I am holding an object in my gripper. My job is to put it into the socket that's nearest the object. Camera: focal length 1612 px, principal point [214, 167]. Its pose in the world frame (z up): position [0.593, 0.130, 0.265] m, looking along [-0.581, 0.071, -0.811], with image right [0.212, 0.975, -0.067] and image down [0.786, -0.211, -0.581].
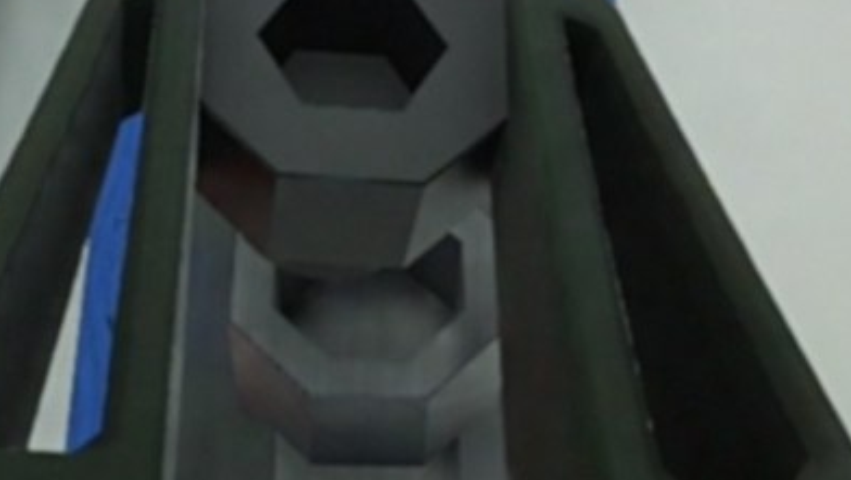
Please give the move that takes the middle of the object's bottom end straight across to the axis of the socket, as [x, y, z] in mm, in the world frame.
[-2.0, 4.5, 0.0]
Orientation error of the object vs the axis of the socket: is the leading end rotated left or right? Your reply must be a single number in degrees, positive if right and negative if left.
-6
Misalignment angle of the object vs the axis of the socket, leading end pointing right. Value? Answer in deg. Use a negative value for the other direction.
-6
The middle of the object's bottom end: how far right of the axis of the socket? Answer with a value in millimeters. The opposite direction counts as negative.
-3.9
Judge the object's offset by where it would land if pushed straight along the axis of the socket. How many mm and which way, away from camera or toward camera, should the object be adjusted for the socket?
3.1 mm away from the camera.
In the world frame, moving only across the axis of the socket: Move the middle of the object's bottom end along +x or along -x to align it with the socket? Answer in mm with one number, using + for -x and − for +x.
2.0
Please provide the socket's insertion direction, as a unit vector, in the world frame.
[0.00, 0.00, -1.00]
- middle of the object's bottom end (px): [325, 195]
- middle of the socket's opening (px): [368, 274]
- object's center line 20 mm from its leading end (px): [351, 48]
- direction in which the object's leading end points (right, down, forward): [-0.04, 0.56, 0.83]
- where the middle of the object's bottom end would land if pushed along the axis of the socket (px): [327, 302]
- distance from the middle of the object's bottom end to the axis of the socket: 5.0 mm
